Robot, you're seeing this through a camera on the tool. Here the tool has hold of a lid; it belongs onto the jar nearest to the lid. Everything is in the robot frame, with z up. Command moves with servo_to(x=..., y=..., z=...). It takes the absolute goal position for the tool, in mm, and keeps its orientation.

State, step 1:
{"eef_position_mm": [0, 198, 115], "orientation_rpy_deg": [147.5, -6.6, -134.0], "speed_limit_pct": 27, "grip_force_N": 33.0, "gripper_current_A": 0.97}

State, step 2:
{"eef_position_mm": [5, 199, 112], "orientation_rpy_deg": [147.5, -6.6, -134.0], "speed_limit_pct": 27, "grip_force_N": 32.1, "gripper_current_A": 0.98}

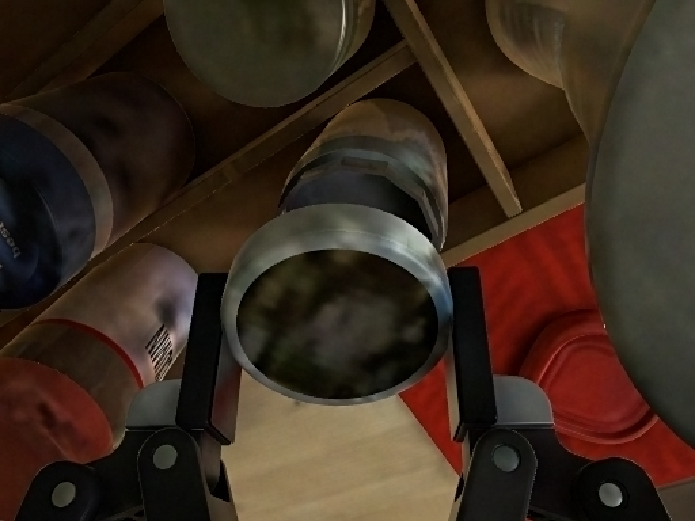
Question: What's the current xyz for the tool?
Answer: [5, 199, 112]
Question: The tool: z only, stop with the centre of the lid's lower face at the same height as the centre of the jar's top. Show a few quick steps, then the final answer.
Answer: Now at [5, 199, 112]
Move by [0, 0, -29]
x: 5 + 0 = 5
y: 199 + 0 = 199
z: 112 - 29 = 83
Answer: servo_to(x=5, y=199, z=83)
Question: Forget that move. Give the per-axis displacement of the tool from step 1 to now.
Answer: [5, 1, -3]
